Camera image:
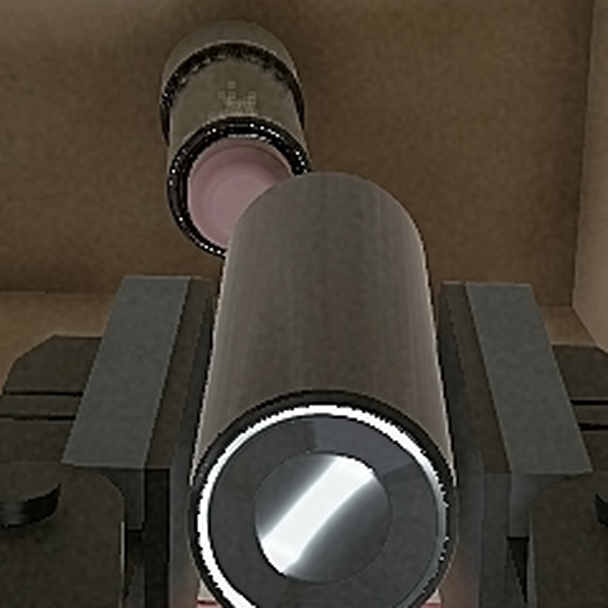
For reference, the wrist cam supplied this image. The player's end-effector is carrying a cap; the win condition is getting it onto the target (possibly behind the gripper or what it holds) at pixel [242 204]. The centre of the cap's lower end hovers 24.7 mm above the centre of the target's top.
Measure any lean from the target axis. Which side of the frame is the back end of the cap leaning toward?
Left
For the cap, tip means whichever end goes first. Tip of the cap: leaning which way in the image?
Right
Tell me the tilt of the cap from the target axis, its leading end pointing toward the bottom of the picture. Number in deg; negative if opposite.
-2.2
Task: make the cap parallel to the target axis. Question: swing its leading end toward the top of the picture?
No
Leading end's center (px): (325, 268)
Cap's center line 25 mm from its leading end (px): (324, 360)
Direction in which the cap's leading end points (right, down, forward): [-0.03, -0.17, 0.99]
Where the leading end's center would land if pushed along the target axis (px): (310, 206)
